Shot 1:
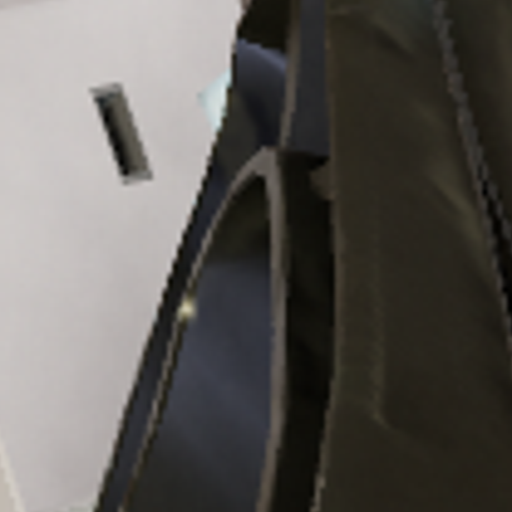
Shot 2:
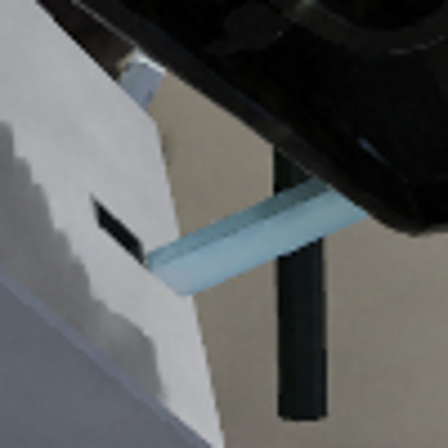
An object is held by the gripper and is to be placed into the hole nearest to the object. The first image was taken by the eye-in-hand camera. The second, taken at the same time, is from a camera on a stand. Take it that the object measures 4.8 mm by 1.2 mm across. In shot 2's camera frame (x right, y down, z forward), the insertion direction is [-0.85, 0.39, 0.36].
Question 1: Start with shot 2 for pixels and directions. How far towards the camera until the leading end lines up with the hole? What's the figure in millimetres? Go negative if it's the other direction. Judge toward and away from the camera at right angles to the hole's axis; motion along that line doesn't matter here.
-4.4
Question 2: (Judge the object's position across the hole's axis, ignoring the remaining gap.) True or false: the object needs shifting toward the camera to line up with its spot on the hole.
False
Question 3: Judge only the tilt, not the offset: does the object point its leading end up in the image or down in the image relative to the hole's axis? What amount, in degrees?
0 deg
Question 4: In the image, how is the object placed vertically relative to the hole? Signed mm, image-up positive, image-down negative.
-3.3 mm
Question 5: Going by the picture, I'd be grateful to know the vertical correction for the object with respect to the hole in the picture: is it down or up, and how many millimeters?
Up, 3.3 mm
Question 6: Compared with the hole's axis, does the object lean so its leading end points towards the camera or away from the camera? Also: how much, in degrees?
0 deg
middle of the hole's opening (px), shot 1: [121, 133]
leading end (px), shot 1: [219, 126]
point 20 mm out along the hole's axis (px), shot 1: [249, 17]
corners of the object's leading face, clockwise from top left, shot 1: [195, 95], [211, 89], [243, 157], [228, 163]
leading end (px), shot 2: [161, 277]
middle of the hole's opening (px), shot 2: [119, 233]
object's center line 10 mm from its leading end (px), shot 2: [318, 208]
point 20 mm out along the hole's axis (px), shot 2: [429, 94]
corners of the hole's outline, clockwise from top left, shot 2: [94, 199], [138, 240], [143, 265], [99, 225]
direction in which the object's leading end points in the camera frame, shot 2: [-0.84, 0.40, 0.36]
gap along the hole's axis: 2.7 mm
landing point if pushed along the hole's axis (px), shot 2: [120, 295]
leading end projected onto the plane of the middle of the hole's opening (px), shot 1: [203, 140]
